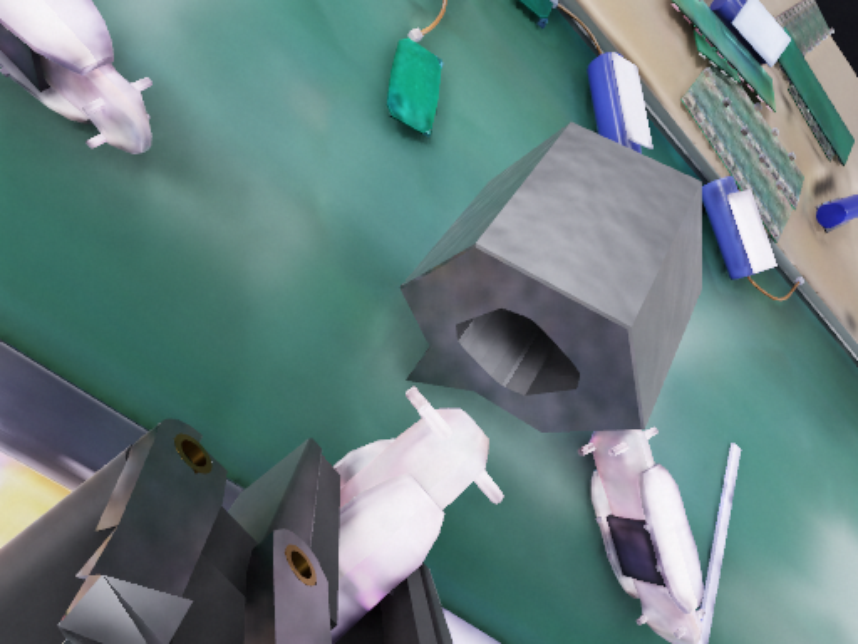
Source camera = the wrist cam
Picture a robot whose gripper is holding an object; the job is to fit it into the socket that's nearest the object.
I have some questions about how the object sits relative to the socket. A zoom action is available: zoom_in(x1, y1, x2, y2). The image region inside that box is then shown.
zoom_in(220, 180, 650, 610)
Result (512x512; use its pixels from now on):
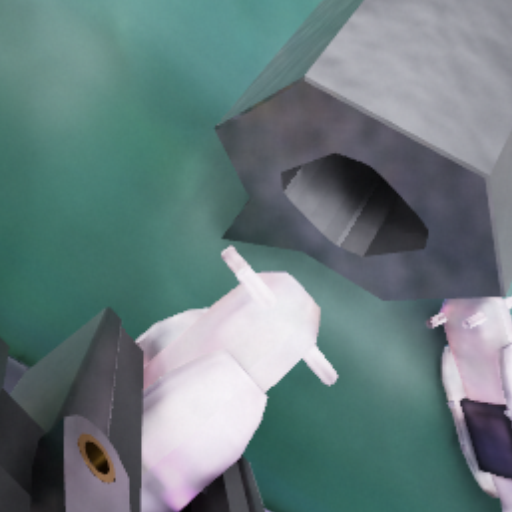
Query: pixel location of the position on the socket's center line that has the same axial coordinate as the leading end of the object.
[300, 289]
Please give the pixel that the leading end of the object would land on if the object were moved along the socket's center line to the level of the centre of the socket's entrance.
[352, 210]
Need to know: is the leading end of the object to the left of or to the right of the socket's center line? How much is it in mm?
right, 1 mm
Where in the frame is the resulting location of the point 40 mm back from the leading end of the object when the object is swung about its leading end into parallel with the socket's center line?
[197, 461]
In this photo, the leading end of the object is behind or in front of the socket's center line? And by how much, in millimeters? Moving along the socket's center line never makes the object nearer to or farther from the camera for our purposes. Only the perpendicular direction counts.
0 mm
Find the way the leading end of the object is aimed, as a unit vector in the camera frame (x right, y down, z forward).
[0.77, -0.63, 0.11]
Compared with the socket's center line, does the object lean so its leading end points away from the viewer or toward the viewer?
toward
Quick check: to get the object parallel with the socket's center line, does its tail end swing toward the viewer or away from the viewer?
toward
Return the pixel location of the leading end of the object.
[302, 290]
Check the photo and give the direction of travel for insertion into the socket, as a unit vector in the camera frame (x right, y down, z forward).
[0.53, -0.69, 0.49]
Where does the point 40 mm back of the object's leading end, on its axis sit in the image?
[158, 414]
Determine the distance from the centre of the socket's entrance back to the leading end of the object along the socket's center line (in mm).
24 mm
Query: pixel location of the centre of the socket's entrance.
[350, 209]
